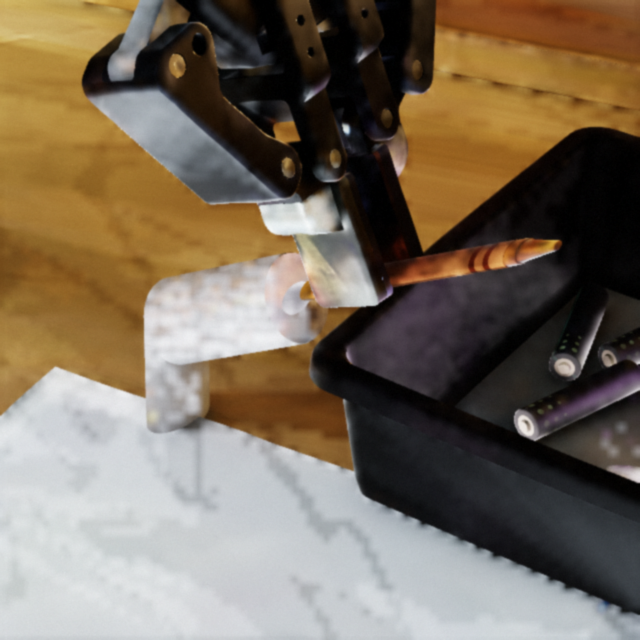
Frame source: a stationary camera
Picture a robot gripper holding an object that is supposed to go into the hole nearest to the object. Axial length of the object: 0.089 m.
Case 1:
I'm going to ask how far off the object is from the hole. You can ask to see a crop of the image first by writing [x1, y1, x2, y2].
[260, 200, 460, 400]
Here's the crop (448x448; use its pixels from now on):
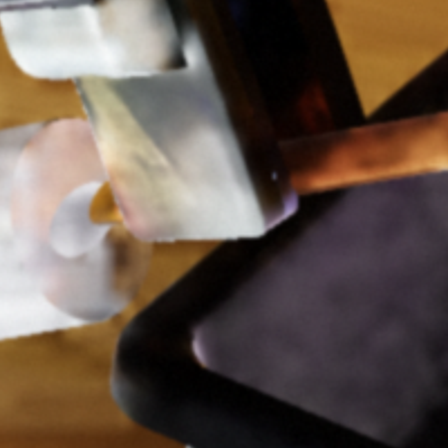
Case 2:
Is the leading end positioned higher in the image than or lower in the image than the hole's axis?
Higher
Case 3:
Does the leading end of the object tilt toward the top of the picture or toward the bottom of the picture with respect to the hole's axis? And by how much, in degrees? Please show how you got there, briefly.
Leading end at x=112, y=199
50 mm back along its center line: x=412, y=147
If it were straight, that would be at x=410, y=142
The difference has a component of 5.1 px toward the bottom of the picture
At about 8.32 px/mm, that's 5.1 / 8.32 = 0.6 mm
Its back end leans asin(0.6 / 50) = 1° that way, so its leading end points toward the top of the picture
=> Up, 1°
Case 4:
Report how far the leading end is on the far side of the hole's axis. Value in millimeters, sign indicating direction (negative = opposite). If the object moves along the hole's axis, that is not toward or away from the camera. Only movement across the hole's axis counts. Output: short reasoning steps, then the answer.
Leading end at x=112, y=199, hole at x=82, y=219
Gap along the axis ≈ 2.0 mm
Pushed straight in, it lands at x=101, y=201
Its miss has a component of 21.5 px to the far side
Scale that way ≈ 5.43 px/mm
Offset = 21.5 / 5.43 = 4.0 mm
=> +4.0
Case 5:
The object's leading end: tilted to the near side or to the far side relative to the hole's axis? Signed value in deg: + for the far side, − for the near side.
0
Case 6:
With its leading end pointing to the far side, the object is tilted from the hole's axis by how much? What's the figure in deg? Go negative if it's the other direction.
0
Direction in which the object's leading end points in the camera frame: [-0.72, 0.12, 0.68]
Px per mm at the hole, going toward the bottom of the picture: 7.9
